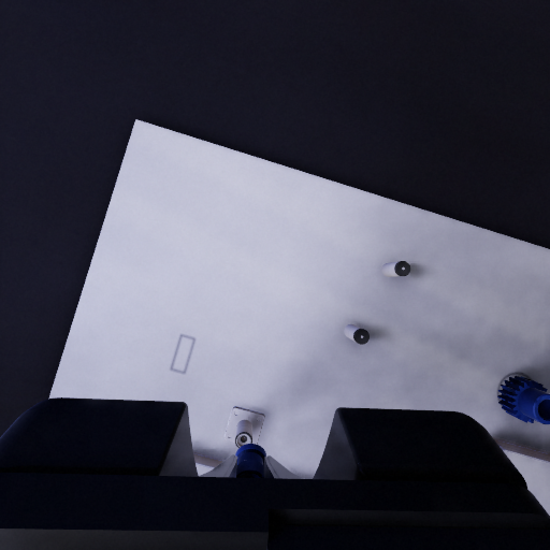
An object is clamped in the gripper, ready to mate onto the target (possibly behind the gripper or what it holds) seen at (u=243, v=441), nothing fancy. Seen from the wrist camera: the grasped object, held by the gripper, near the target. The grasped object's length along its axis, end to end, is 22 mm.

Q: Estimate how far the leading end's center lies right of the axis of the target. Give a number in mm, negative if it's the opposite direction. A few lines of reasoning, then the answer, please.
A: Leading end at (250, 456), target at (243, 441)
Gap along the axis ≈ 12.9 mm
Pushed straight on, it lands at (251, 442)
Its miss has a component of 7.4 px right
Scale that way ≈ 2.08 px/mm
Offset = 7.4 / 2.08 = 3.6 mm
So: 3.6
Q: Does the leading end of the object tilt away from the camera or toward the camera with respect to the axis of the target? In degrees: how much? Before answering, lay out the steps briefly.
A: If it were straight, the object would be seen about 27° from end-on
It's seen about 42° from end-on
Its rear end leans 42 - 27 = 15° away from the camera, so its leading end points toward the camera
So: 15° toward
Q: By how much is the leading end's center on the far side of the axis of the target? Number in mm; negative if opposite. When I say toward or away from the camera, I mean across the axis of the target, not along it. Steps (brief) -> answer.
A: Leading end at (250, 456), target at (243, 441)
Gap along the axis ≈ 12.9 mm
Pushed straight on, it lands at (251, 442)
Its miss has a component of 0.8 px away from the camera
Scale that way ≈ 2.09 px/mm
Offset = 0.8 / 2.09 = 0.4 mm
So: 0.4
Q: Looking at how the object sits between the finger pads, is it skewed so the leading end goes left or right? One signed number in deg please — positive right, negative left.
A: 0
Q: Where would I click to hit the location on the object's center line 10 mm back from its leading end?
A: (250, 474)
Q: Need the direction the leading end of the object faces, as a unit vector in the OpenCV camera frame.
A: [-0.04, -0.25, 0.97]
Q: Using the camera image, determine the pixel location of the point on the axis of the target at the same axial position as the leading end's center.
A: (242, 455)
